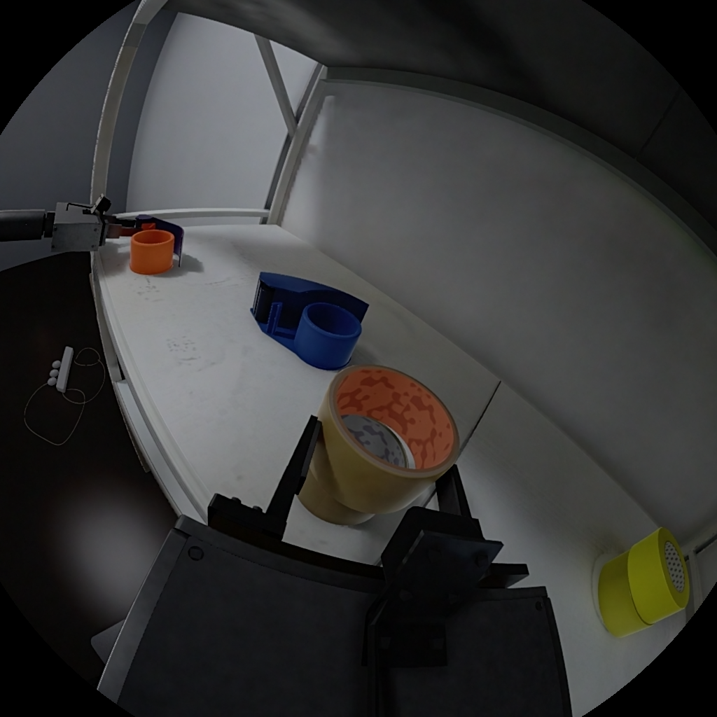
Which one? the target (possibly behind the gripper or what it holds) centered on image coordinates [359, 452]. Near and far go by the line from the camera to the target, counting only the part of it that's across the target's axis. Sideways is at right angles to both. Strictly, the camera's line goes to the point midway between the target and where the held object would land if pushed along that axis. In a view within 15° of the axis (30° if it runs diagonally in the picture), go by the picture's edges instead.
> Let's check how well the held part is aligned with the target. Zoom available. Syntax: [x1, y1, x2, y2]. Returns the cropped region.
[250, 290, 490, 530]
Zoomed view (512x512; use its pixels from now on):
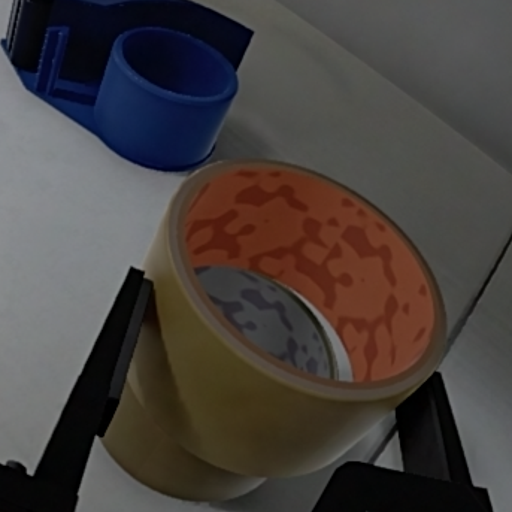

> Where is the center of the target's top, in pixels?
[232, 346]

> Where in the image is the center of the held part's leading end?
[250, 355]

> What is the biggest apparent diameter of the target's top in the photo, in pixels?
241

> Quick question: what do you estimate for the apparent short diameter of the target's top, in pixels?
186

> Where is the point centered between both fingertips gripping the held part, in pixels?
[284, 347]

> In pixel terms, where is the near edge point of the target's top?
[169, 430]

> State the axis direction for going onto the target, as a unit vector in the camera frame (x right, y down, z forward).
[-0.35, 0.75, 0.56]

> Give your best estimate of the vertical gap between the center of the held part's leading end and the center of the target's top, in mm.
14.5

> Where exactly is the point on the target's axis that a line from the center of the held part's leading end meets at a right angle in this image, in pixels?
[248, 323]

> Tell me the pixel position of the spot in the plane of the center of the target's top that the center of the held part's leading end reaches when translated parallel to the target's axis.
[234, 377]

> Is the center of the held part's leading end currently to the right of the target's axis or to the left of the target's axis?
Right

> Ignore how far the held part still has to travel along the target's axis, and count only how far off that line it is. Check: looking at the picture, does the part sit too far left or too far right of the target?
Too far right

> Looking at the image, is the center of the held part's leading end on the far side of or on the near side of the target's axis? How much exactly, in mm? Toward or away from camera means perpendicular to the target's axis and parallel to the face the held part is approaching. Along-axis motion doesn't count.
10.8 mm to the near side

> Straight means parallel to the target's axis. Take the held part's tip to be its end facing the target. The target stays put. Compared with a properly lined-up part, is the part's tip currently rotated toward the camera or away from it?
The tip is rotated 2° toward the camera.

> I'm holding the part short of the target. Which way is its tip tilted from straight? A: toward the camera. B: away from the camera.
A

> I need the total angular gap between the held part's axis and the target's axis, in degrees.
2
